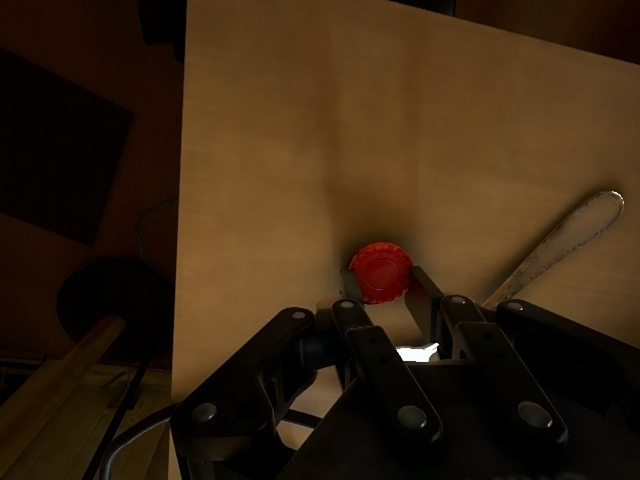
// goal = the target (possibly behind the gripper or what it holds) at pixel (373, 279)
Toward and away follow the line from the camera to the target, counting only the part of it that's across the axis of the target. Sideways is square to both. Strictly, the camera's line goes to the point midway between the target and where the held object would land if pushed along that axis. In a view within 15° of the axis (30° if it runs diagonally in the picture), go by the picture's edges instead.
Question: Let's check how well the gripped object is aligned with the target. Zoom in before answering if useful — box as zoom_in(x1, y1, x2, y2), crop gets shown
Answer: zoom_in(310, 200, 450, 340)
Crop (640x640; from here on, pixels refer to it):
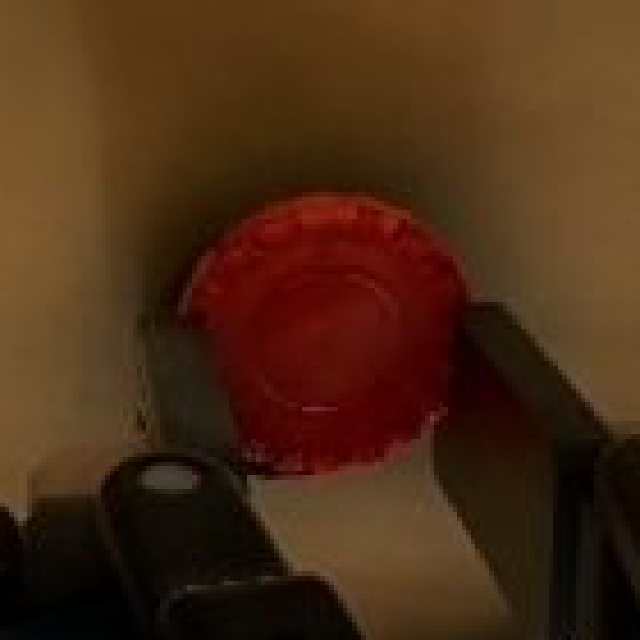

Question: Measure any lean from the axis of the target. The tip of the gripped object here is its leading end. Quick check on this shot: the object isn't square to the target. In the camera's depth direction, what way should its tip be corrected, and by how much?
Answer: Toward the camera, 3.5°

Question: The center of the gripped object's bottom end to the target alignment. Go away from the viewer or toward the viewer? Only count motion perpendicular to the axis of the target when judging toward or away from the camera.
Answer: away

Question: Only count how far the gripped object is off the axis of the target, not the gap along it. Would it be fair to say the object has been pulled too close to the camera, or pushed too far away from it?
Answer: pulled

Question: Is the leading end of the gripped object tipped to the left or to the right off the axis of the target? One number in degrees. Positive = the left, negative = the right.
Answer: -0.2

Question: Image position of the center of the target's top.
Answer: (292, 361)

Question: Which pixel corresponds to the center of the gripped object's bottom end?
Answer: (318, 325)

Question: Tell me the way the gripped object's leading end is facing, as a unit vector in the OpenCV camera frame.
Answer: [-0.04, -0.32, 0.95]

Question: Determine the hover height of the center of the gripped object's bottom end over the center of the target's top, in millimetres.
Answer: 3.1

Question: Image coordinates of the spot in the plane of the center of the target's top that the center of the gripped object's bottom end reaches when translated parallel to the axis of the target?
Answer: (311, 313)

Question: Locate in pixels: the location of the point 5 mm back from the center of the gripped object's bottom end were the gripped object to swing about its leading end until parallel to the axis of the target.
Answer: (329, 346)
